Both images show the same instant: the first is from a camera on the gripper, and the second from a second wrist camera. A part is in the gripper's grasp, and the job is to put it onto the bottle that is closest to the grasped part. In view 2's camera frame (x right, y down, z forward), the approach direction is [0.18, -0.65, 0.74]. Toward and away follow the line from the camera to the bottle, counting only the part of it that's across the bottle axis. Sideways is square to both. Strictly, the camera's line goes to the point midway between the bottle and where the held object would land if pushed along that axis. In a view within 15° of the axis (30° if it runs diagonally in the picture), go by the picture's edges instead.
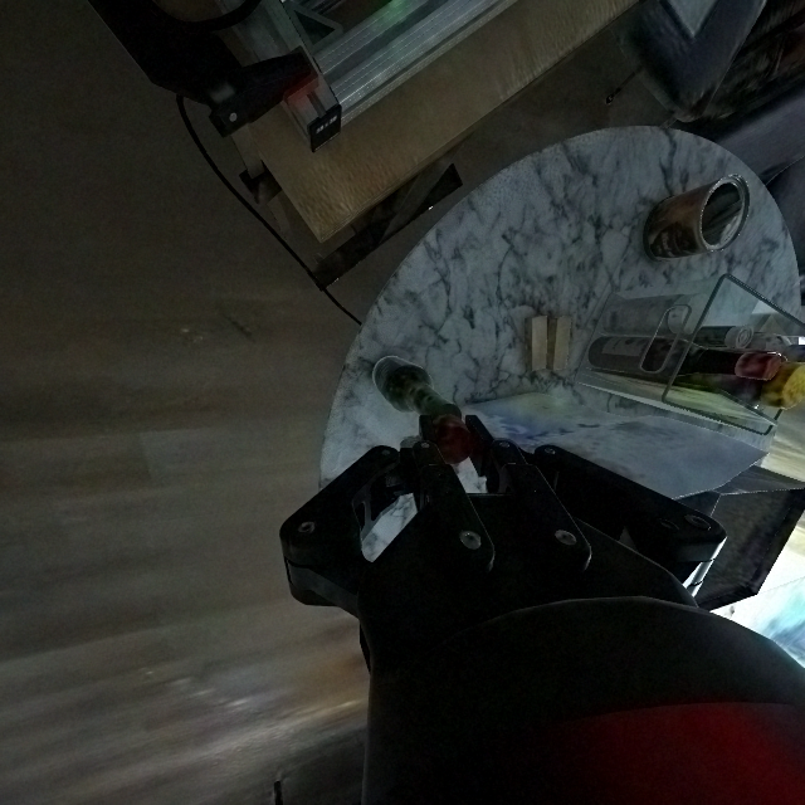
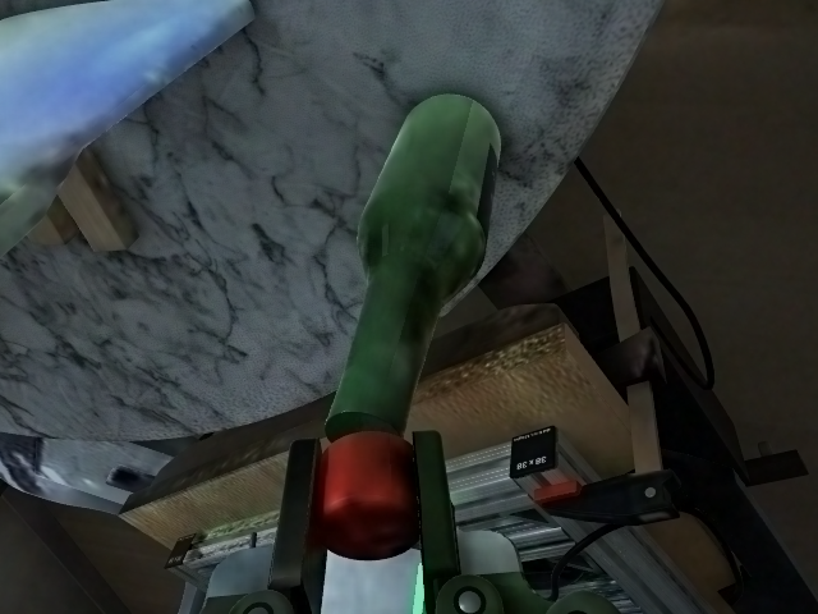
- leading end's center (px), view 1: (446, 432)
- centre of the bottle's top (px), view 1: (447, 418)
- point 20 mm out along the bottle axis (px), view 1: (461, 429)
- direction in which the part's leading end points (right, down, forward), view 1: [-0.02, -0.34, 0.94]
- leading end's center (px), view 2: (370, 464)
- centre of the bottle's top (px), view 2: (362, 437)
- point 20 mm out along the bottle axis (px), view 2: (342, 504)
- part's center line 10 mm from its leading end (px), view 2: (370, 499)
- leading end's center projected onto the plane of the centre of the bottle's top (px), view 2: (380, 428)
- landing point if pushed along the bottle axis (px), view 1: (440, 426)

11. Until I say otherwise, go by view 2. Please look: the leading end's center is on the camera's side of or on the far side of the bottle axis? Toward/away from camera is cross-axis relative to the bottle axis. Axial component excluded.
camera's side

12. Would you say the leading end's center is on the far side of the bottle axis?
no

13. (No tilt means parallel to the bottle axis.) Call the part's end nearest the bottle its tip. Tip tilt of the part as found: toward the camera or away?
As found, the tip is tilted 7.4° away from the camera.

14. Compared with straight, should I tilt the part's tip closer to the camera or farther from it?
Closer to the camera.

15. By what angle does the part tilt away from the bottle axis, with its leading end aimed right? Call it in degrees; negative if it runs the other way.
-12.4

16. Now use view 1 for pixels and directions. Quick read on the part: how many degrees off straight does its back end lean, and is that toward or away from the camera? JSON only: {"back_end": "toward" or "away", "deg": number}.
{"back_end": "toward", "deg": 7.9}

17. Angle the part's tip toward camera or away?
toward
